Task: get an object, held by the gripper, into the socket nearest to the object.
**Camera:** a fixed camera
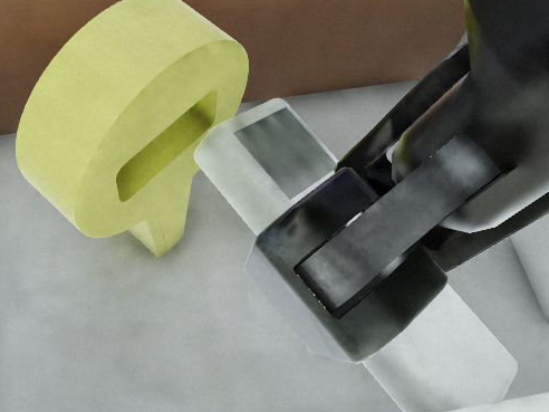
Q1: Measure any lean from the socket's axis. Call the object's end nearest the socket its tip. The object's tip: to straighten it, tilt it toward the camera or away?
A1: Away, by 6°.
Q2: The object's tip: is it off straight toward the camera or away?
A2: Toward, by 6°.
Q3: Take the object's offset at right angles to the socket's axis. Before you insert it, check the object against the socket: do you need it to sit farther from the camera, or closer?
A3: Closer
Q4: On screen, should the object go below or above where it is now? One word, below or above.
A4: below
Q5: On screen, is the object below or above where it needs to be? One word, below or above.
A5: above
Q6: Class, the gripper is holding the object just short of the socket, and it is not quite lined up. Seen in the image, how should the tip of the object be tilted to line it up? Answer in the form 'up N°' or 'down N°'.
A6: down 10°
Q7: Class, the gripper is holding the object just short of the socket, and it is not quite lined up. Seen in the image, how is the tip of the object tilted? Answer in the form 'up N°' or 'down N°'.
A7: up 10°
